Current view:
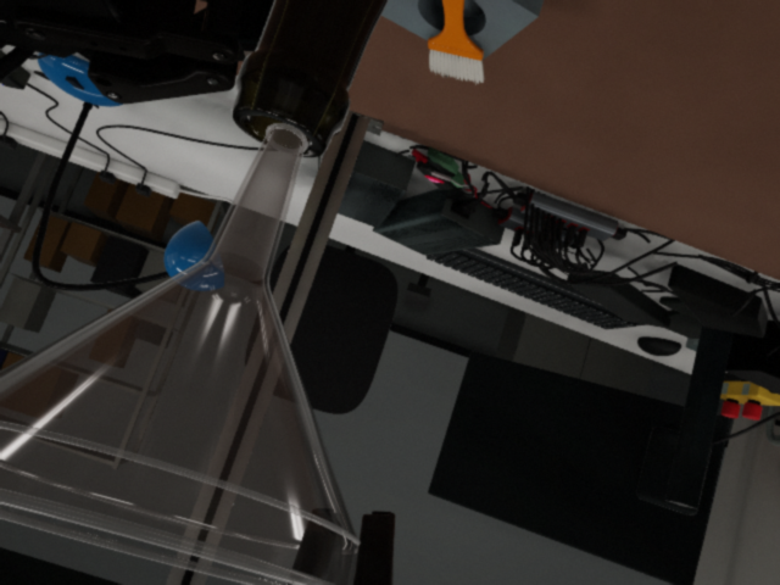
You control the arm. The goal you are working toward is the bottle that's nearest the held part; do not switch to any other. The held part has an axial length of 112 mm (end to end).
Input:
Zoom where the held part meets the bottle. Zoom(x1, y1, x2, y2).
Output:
zoom(160, 80, 380, 300)
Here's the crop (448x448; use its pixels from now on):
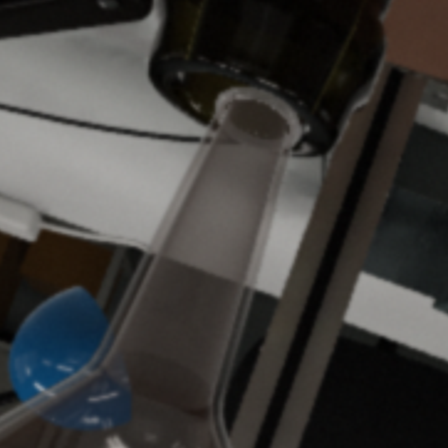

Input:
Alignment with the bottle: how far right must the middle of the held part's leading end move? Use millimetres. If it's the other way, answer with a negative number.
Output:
-2.5

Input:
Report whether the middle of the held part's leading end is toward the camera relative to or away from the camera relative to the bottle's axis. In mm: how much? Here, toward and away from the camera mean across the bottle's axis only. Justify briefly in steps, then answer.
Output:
Leading end at (259, 115), bottle at (241, 109)
Gap along the axis ≈ 2.4 mm
Pushed straight in, it lands at (265, 99)
Its miss has a component of 19.0 px toward the camera
Scale that way ≈ 2.49 px/mm
Offset = 19.0 / 2.49 = 7.6 mm
Answer: toward, 7.6 mm

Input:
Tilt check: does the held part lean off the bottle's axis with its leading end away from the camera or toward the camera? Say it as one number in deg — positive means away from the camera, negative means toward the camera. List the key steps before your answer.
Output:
If it were straight, the held part would be seen about 70° from end-on
It's seen about 54° from end-on
Its rear end leans 70 - 54 = 16° toward the camera, so its leading end points away from the camera
Answer: 16

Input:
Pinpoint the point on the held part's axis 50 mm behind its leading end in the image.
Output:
(138, 431)

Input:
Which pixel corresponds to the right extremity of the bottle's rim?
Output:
(307, 137)
